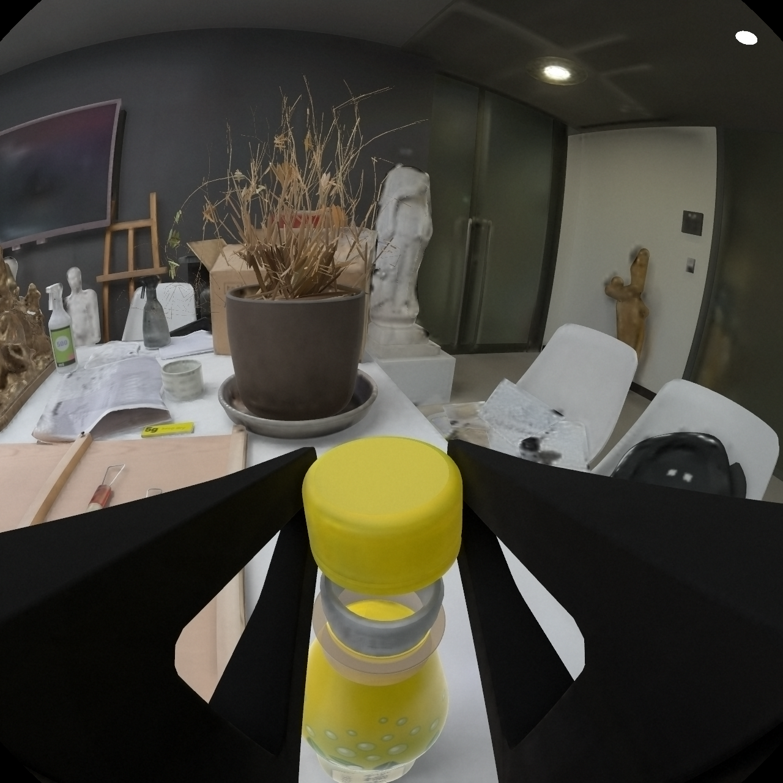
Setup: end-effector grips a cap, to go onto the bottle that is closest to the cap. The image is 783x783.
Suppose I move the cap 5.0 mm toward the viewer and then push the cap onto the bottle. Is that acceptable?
Not yet. Tilt the cap's back end 7° to the right, pivoting on its lower end. Then make that move, and guide it straight on.
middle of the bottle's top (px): [383, 578]
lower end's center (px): [386, 539]
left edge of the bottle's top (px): [323, 571]
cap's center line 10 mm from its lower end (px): [383, 503]
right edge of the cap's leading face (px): [460, 539]
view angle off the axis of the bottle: 37°
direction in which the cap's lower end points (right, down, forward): [0.04, 0.93, 0.37]
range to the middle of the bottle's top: 8.0 cm

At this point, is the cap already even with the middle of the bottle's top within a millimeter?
no
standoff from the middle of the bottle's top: 7.3 mm
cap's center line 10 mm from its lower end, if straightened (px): [389, 505]
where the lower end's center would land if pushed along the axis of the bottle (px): [383, 561]
